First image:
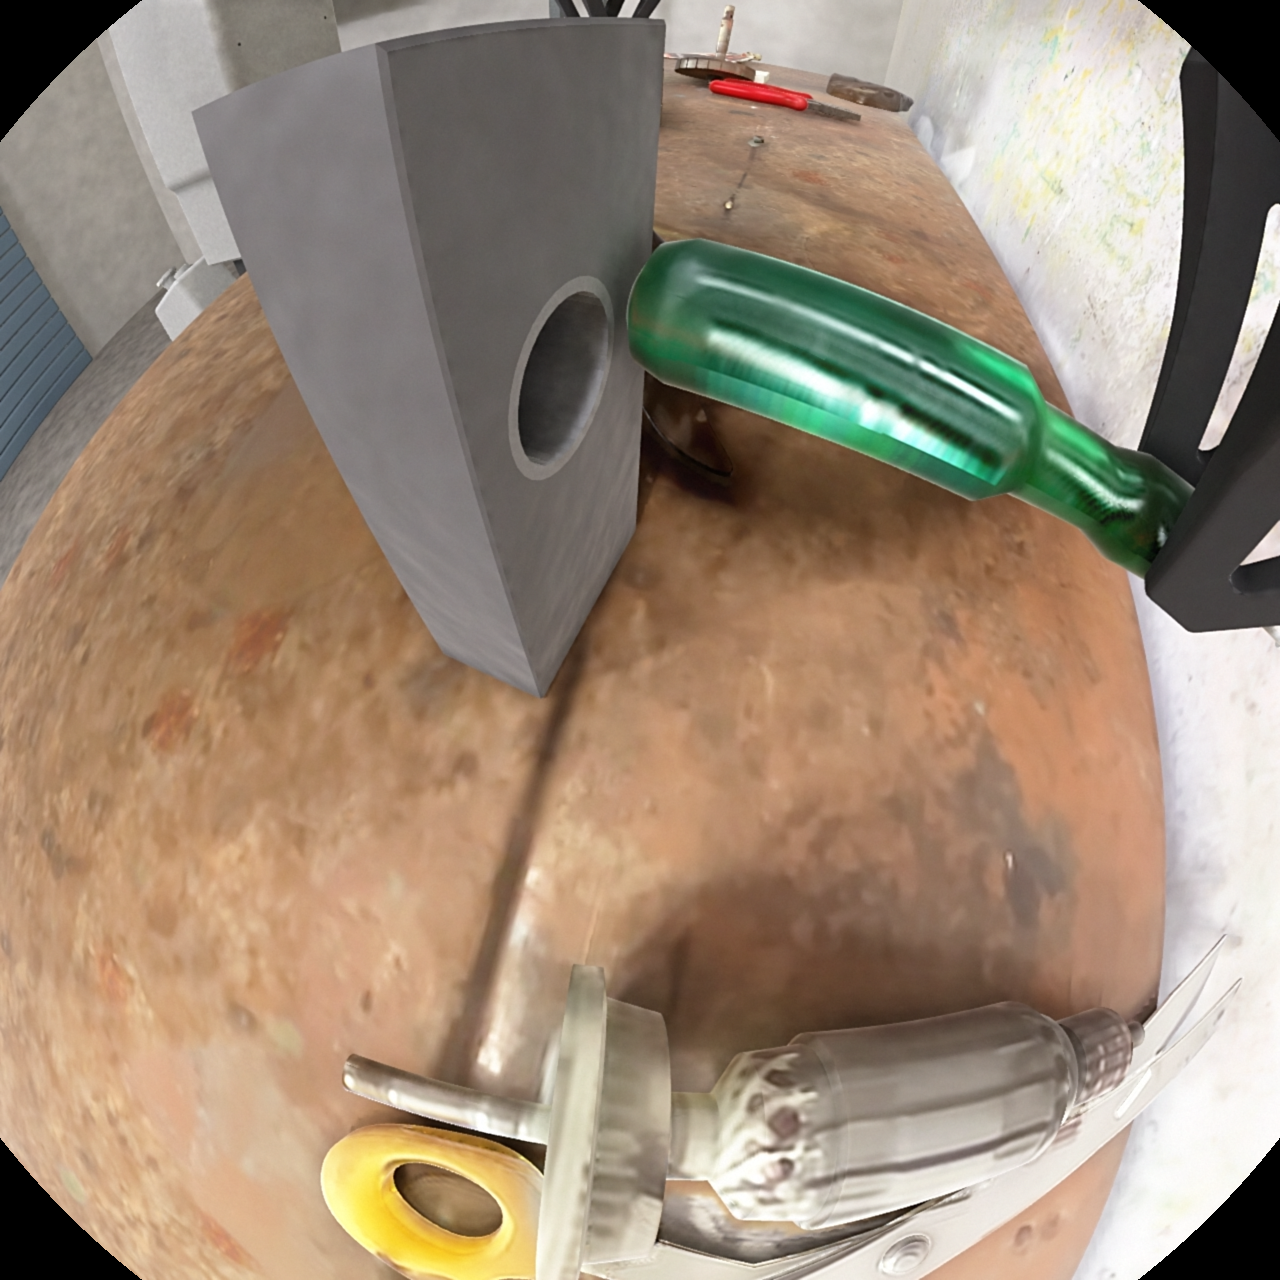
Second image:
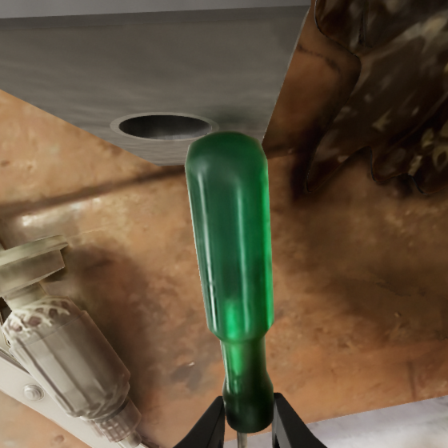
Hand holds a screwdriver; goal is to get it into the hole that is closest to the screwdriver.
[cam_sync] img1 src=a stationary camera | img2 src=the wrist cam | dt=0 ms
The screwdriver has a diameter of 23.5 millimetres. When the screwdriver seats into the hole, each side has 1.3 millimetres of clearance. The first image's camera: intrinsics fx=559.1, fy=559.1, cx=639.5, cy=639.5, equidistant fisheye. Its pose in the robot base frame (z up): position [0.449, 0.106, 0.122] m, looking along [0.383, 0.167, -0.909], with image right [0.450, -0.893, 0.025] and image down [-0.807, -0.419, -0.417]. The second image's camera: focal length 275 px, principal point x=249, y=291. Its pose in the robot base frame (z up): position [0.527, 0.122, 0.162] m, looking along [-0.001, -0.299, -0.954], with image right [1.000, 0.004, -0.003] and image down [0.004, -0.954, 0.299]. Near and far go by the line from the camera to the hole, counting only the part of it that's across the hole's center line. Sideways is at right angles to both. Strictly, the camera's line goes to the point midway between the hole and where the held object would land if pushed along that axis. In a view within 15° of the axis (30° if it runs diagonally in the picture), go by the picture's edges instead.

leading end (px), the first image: x=636, y=298
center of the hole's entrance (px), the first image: x=567, y=379
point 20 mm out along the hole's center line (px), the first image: x=701, y=418
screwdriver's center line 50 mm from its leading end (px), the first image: x=954, y=409
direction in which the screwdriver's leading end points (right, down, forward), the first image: [-0.92, -0.36, 0.13]
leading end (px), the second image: x=223, y=133
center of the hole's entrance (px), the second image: x=167, y=129
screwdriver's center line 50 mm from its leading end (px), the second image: x=238, y=301
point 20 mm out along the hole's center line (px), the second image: x=176, y=200
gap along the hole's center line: 3 mm
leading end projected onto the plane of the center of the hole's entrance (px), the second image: x=222, y=120
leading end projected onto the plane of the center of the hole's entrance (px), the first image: x=618, y=294
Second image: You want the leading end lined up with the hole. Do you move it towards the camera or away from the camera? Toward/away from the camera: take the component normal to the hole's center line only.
away
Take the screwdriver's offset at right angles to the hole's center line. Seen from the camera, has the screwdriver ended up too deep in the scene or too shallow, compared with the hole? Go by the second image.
Too shallow
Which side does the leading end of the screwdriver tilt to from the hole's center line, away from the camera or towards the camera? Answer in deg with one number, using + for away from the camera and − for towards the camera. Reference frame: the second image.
-1
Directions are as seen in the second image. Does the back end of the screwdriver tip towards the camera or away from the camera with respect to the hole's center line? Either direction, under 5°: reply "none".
none
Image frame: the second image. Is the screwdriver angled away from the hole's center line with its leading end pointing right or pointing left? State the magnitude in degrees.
left, 1°
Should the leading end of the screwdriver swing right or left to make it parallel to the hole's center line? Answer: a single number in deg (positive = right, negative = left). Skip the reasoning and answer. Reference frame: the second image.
1
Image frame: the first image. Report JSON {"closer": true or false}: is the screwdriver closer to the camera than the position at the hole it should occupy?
{"closer": false}
